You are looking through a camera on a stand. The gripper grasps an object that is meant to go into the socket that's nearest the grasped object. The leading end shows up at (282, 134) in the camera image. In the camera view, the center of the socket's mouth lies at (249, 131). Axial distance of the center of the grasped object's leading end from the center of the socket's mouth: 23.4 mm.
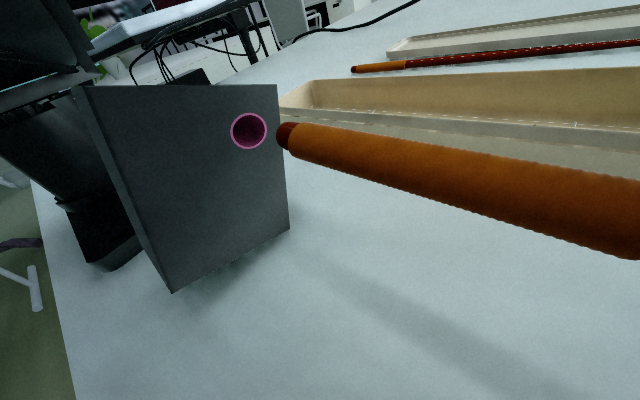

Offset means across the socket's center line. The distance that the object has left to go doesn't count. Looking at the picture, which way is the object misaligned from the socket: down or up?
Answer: Up
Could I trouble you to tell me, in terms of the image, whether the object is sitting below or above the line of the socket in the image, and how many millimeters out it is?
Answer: Above, 1 mm
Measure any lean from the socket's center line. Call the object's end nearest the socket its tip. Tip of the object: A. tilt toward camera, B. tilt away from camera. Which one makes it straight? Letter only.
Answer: B
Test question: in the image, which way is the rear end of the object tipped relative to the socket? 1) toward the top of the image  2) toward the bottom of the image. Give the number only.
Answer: 2
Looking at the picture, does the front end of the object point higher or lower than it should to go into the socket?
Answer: higher
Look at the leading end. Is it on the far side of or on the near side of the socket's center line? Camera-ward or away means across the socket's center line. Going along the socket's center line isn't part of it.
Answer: near side
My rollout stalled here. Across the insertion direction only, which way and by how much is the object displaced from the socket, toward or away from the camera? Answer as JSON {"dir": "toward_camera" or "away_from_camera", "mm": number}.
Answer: {"dir": "toward_camera", "mm": 5}
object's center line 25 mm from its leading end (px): (366, 155)
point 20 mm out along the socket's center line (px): (288, 138)
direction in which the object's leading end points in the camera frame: [-0.75, -0.33, 0.57]
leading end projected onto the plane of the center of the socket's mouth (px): (236, 126)
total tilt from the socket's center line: 3°
